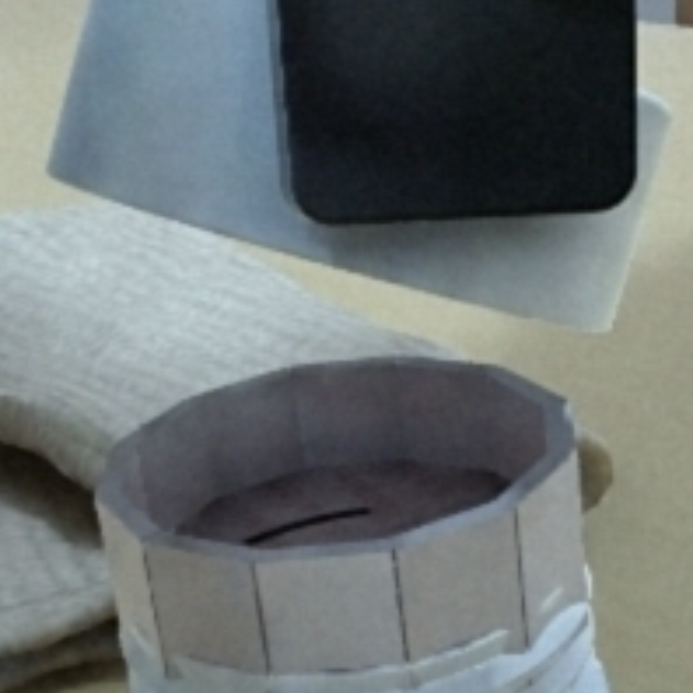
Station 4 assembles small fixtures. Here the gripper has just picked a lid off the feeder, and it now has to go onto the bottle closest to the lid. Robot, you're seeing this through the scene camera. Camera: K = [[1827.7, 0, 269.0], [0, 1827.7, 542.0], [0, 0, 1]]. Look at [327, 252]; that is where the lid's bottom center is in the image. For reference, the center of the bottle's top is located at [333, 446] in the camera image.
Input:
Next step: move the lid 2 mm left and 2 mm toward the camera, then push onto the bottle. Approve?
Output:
No. Swing the lid's top 23 deg left and 15 deg toward the camera, pivoting on its bottom. Then make that move, and slide it straight on.
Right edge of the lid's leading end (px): [605, 330]
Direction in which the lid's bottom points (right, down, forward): [-0.27, 0.94, 0.20]
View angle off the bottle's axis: 66 deg
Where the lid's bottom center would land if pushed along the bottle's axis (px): [351, 432]
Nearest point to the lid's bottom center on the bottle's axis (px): [309, 264]
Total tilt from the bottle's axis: 28 deg
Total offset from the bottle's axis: 3 mm
